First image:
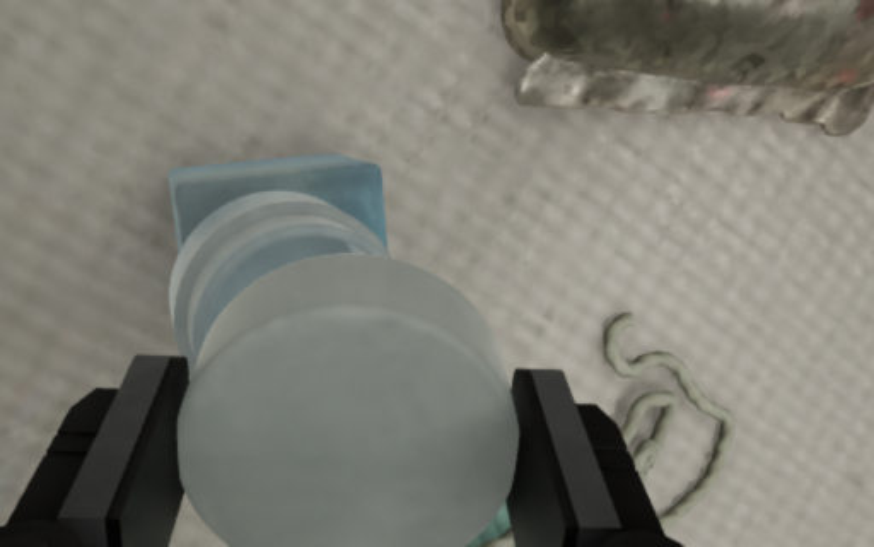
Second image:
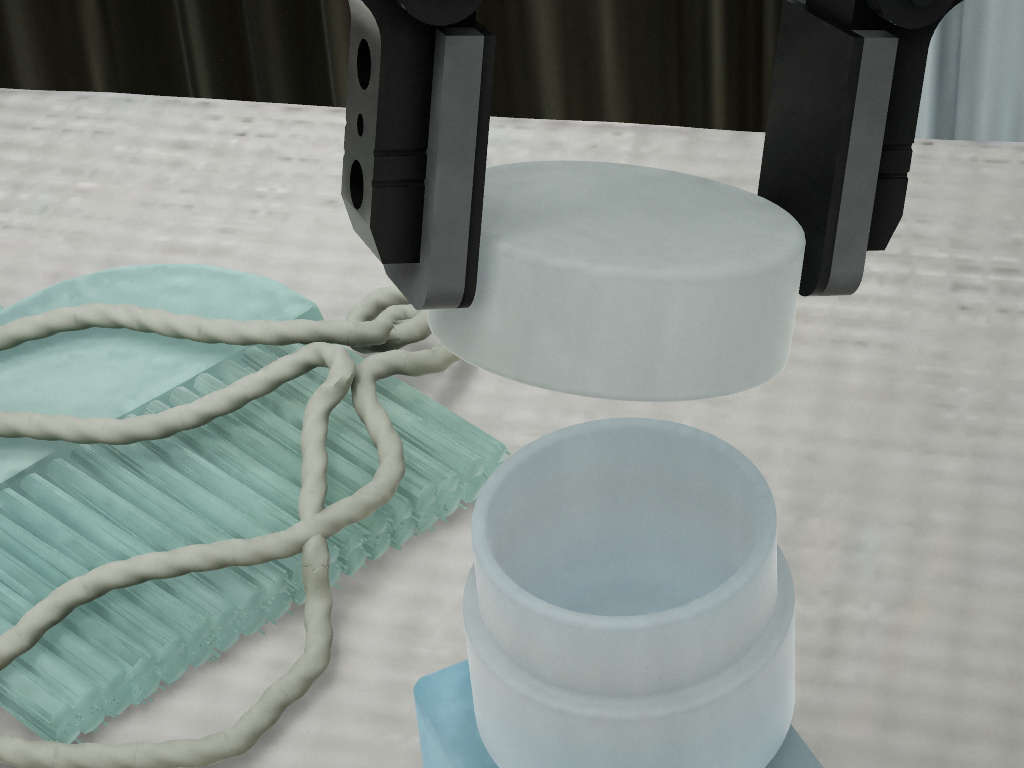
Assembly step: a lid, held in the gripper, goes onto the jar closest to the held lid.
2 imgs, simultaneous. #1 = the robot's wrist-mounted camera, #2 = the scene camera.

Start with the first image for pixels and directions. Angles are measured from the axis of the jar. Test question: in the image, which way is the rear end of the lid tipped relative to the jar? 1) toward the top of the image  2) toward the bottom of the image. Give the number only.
2
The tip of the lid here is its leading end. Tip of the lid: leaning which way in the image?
Right
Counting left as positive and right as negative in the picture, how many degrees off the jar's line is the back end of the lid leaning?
15°
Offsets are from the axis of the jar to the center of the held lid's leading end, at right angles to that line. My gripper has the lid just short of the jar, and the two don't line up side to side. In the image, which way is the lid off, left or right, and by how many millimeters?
Right, 0.6 mm
